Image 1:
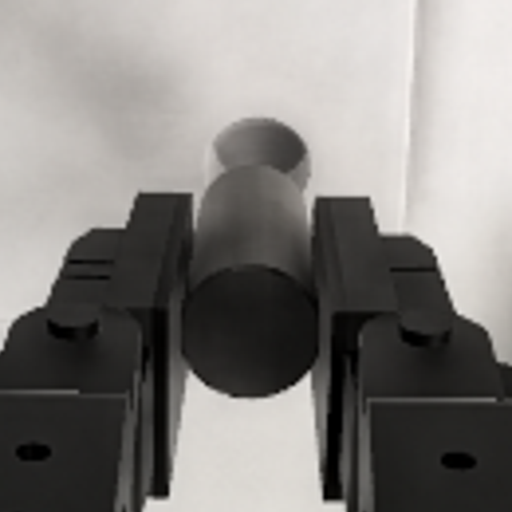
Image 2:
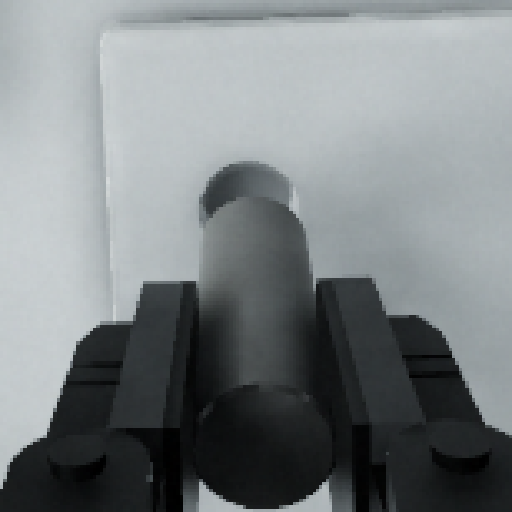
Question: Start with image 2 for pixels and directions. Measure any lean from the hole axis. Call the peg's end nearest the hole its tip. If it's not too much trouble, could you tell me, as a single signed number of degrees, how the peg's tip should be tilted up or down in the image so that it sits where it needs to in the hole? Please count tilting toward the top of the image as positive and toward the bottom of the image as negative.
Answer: -10°
